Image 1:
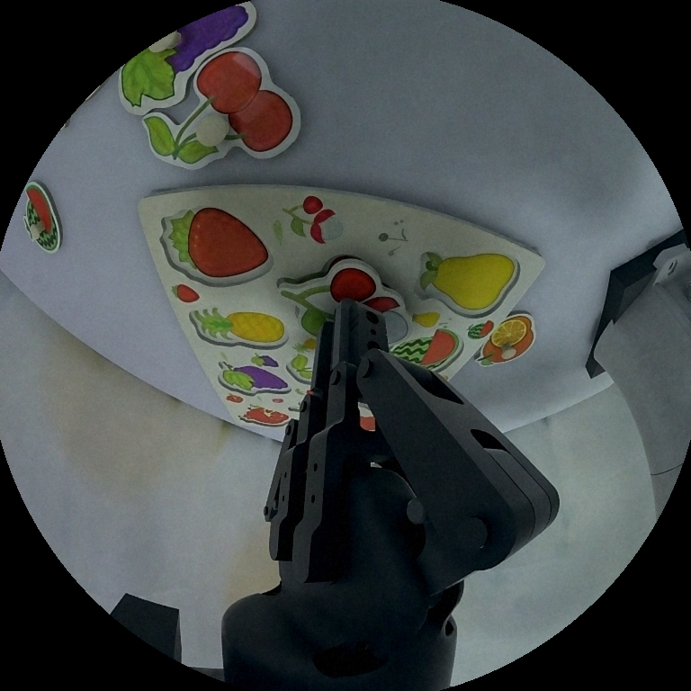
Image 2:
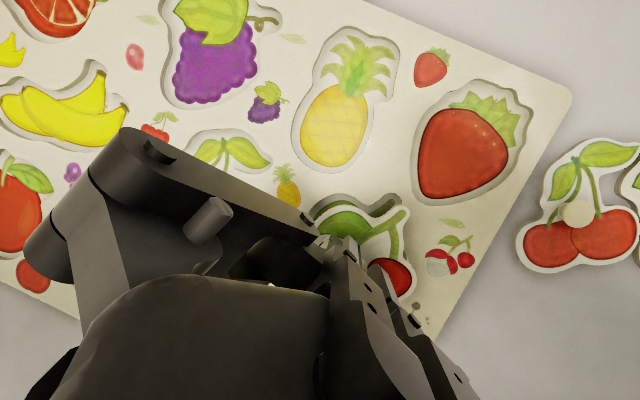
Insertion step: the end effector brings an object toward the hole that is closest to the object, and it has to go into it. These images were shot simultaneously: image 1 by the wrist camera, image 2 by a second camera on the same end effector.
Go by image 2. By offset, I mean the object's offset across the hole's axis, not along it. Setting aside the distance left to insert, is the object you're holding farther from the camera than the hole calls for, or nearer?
Farther
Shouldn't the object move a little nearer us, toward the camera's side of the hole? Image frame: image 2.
Yes
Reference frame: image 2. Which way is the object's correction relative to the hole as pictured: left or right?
Left
